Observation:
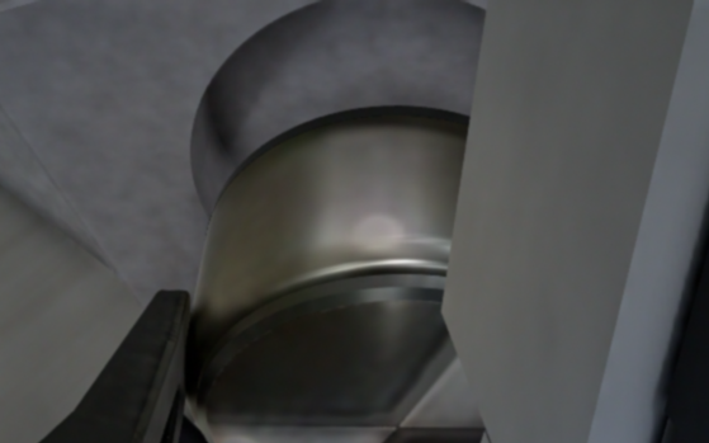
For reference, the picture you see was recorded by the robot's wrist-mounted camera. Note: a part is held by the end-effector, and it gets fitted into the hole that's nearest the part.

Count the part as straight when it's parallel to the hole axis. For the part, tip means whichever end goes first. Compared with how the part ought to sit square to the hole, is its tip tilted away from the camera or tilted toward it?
Toward it
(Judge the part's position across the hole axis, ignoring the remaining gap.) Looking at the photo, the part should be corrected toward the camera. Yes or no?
Yes
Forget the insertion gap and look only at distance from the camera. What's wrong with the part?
Too far from the camera.
